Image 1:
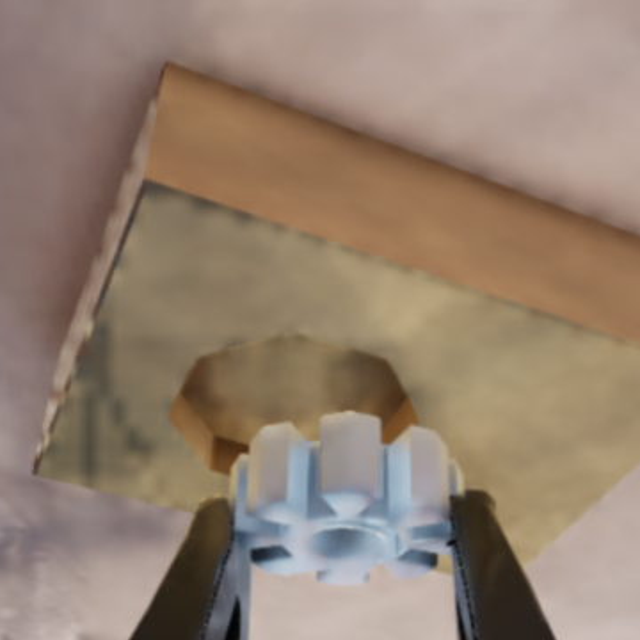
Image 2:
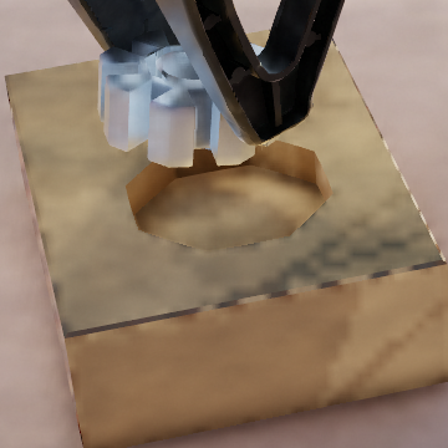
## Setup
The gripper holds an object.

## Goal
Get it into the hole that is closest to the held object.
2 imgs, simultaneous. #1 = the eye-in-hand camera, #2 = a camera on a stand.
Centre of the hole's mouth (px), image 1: [293, 418]
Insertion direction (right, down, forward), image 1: [0.00, -0.75, 0.66]

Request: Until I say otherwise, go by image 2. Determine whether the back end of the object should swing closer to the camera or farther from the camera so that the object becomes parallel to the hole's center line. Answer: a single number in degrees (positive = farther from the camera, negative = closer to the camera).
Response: -4.2
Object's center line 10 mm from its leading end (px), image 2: [191, 75]
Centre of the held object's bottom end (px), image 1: [346, 466]
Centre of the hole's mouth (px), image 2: [228, 189]
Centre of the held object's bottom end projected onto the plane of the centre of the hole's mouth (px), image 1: [346, 410]

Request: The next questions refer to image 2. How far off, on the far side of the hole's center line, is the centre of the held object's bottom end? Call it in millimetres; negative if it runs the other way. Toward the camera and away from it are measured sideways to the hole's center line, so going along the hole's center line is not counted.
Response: +5.8

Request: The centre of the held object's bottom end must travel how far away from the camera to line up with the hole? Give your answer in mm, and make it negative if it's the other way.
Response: -5.8
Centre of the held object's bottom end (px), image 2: [188, 126]
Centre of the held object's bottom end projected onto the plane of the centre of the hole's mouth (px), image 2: [194, 175]
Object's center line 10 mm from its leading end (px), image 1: [346, 531]

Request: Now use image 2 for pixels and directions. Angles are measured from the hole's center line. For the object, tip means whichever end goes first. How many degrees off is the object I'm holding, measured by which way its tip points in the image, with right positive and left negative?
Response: -8.8°

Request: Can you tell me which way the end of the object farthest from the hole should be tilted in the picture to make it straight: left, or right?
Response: Left

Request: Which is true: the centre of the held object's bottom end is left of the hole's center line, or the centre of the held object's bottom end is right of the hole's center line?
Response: Left

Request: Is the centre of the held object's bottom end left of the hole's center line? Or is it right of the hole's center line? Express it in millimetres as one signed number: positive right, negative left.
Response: -5.8
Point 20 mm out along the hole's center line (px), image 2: [217, 93]
